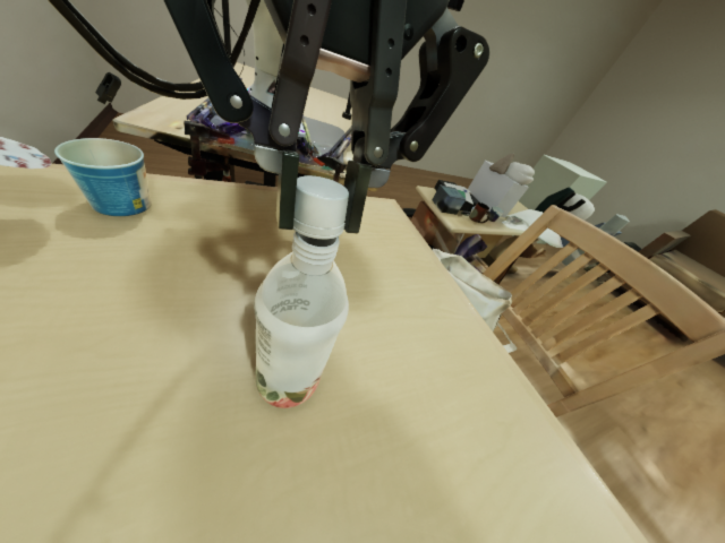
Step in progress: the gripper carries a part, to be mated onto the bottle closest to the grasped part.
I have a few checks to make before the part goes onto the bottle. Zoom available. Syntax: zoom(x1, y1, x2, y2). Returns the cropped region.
zoom(230, 160, 350, 280)
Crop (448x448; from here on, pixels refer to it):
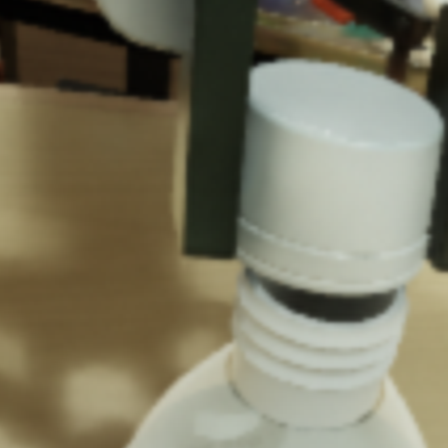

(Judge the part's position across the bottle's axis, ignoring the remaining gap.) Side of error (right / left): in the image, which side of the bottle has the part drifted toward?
Left

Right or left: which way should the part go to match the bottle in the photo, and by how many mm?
Right, 2 mm

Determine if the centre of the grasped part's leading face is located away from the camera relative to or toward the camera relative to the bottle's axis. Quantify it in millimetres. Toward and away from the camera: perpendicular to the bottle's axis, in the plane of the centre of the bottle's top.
away, 7 mm

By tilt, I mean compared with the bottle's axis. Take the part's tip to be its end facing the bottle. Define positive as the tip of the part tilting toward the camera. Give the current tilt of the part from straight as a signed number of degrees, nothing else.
6

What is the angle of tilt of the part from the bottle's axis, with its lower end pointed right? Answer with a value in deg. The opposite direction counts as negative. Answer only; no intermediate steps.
1

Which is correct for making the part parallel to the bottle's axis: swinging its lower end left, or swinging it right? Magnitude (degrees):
left, 1°
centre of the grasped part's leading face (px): [321, 239]
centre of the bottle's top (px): [327, 277]
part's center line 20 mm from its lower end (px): [341, 120]
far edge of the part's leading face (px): [331, 195]
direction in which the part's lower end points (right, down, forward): [-0.26, 0.77, 0.59]
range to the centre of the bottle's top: 14.7 cm
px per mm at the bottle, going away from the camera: 3.8
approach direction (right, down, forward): [-0.28, 0.70, 0.66]
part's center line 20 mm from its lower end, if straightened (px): [343, 126]
